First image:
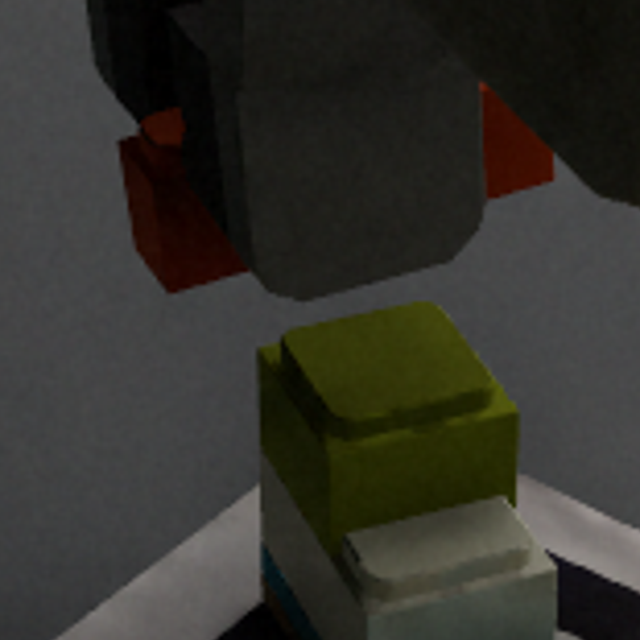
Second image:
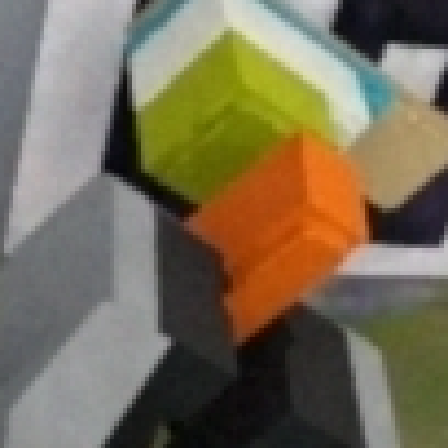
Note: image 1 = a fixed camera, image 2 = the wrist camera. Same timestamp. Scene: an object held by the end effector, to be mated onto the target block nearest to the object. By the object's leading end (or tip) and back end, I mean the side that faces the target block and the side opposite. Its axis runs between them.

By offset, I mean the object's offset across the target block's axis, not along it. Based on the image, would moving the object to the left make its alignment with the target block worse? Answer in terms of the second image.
Yes
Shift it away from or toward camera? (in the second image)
Away
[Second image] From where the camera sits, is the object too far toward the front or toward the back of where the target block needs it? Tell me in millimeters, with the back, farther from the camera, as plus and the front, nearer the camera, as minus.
-2.7 mm
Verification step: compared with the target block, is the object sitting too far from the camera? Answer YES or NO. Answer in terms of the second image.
NO
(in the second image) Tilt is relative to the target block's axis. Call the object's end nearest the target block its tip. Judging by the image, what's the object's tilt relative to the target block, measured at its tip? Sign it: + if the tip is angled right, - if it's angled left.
6°
